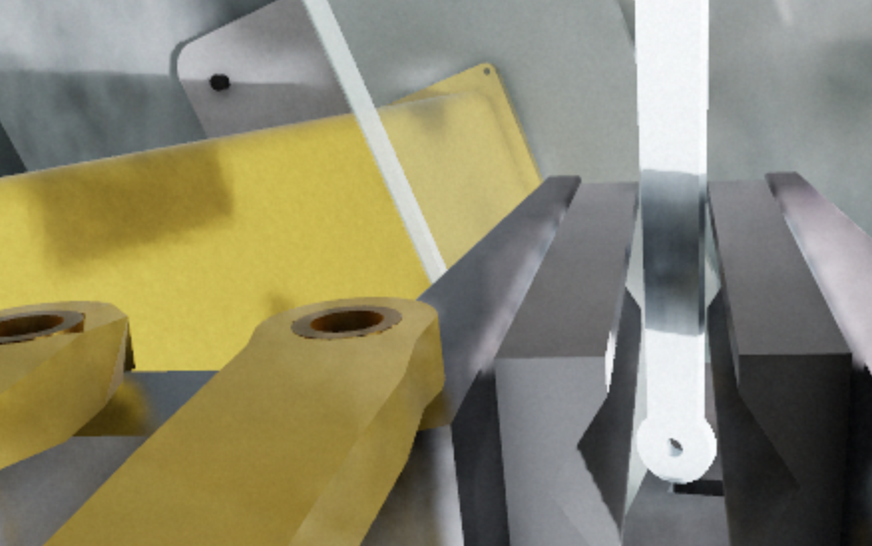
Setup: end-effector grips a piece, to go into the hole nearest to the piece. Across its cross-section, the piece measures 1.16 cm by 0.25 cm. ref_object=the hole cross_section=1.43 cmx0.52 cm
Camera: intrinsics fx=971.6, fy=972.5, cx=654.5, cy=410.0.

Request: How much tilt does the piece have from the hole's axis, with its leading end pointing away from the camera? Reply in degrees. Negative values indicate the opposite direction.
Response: 4.3

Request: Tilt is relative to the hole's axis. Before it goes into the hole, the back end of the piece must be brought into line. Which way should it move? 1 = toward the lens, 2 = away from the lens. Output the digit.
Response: 2

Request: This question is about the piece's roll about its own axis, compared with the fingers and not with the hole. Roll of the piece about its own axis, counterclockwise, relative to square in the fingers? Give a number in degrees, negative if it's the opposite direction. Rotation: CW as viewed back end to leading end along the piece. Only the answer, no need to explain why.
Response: -22.0

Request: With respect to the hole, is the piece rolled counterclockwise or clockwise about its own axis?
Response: clockwise

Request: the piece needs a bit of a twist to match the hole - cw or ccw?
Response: ccw

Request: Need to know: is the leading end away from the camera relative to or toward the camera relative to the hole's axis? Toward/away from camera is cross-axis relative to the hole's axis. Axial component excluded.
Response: away

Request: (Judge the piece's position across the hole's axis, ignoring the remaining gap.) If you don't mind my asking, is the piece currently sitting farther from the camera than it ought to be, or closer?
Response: farther
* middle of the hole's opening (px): x=718, y=488
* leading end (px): x=676, y=478
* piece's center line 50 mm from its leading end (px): x=672, y=134
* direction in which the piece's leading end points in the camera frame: [0.02, 0.90, 0.44]
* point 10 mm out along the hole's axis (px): x=719, y=424

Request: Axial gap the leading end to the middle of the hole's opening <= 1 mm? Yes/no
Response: yes
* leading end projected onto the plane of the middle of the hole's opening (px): x=676, y=479
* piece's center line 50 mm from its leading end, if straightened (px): x=673, y=130
